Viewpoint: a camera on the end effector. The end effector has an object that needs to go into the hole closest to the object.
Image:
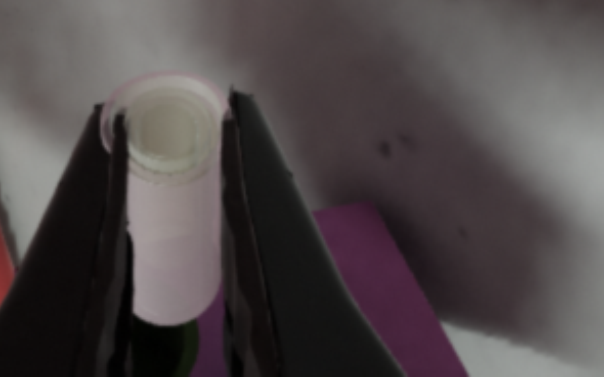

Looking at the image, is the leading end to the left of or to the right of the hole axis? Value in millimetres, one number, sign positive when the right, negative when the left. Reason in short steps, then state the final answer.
Leading end at [168, 269], hole at [127, 338]
Gap along the axis ≈ 8.2 mm
Pushed straight in, it lands at [168, 307]
Its miss has a component of 42.1 px to the right
Scale that way ≈ 6.94 px/mm
Offset = 42.1 / 6.94 = 6.1 mm
=> 6.1

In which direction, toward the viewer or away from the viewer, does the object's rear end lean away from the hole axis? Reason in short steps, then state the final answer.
Leading end at [168, 269]
30 mm back along its center line: [167, 153]
If it were straight, that would be at [166, 104]
The difference has a component of 43.0 px toward the viewer
At about 5.78 px/mm, that's 43.0 / 5.78 = 7.4 mm
Its rear end leans asin(7.4 / 30) = 14° that way, so its leading end points away from the viewer
=> Toward

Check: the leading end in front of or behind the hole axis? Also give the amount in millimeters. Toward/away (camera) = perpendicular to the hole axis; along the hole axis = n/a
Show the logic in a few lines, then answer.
Leading end at [168, 269], hole at [127, 338]
Gap along the axis ≈ 8.2 mm
Pushed straight in, it lands at [168, 307]
Its miss has a component of 28.2 px away from the viewer
Scale that way ≈ 6.43 px/mm
Offset = 28.2 / 6.43 = 4.4 mm
=> Behind, 4.4 mm

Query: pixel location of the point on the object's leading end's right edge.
[221, 265]

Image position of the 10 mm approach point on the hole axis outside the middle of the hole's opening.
[125, 290]
